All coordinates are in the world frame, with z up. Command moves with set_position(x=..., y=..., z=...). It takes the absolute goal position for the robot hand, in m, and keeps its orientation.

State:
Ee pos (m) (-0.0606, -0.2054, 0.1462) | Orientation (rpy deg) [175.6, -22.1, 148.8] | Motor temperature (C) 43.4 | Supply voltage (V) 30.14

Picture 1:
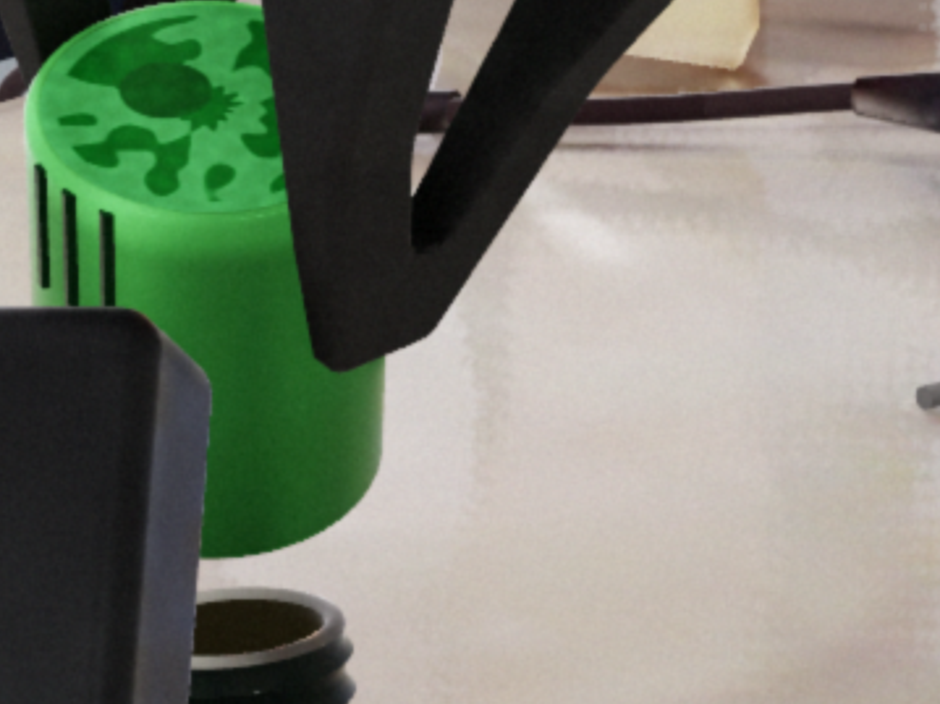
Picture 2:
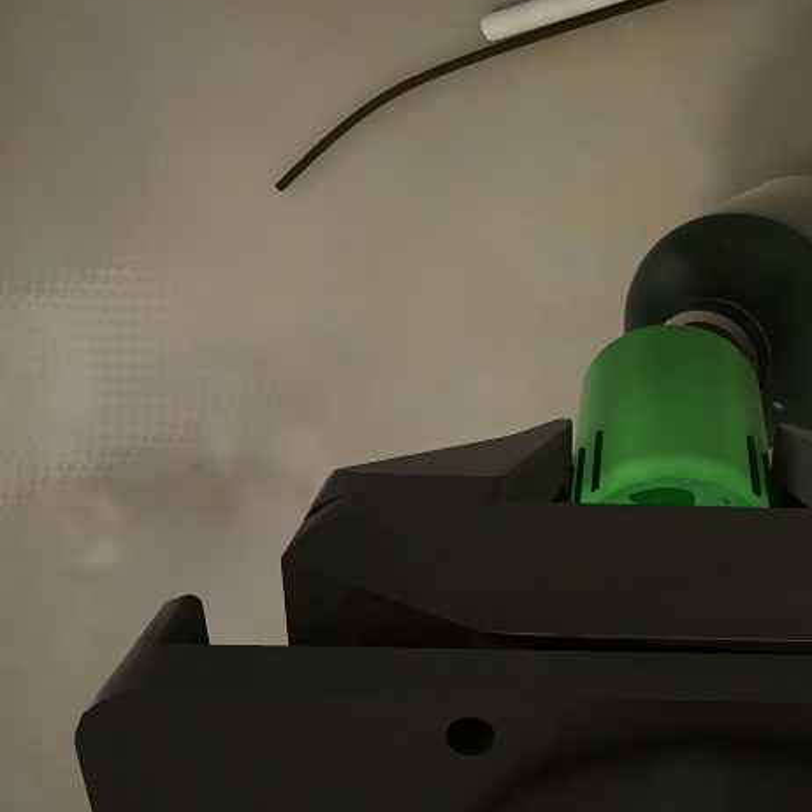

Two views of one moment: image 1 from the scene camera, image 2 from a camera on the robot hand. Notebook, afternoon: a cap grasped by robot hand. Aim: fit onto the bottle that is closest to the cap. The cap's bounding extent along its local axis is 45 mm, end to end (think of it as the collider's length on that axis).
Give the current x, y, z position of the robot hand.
(-0.0606, -0.2054, 0.1462)
